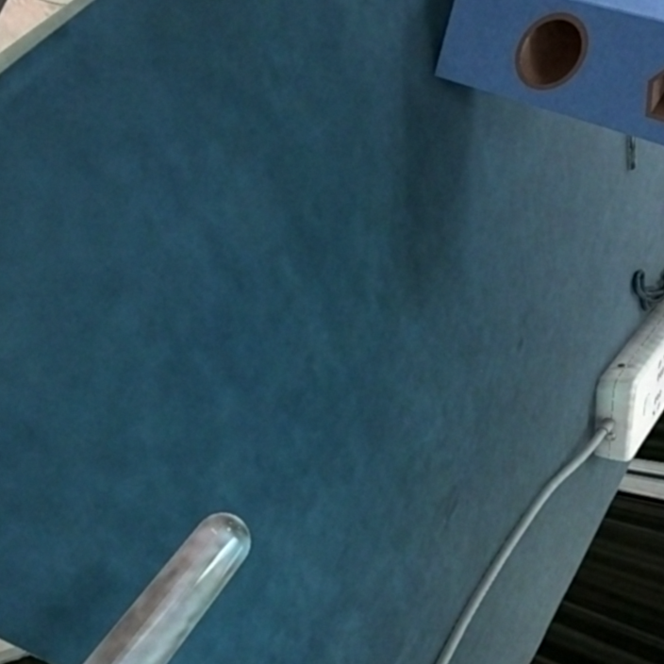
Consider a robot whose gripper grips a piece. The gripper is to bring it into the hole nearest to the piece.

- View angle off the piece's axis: 66 degrees
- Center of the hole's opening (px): [549, 53]
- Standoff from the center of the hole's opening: 214 mm
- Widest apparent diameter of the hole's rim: 71 px
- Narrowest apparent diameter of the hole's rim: 55 px
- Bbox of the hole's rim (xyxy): [520, 19, 581, 84]
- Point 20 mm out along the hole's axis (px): [527, 86]

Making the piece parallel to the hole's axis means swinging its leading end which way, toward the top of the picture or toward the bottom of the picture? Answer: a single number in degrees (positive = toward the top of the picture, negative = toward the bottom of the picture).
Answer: 15

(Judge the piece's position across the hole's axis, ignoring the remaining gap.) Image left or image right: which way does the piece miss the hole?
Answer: Image right

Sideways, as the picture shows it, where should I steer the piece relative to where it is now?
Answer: Further left

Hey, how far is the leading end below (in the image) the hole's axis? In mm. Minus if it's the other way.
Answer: 1
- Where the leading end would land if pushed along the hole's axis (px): [558, 59]
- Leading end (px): [238, 521]
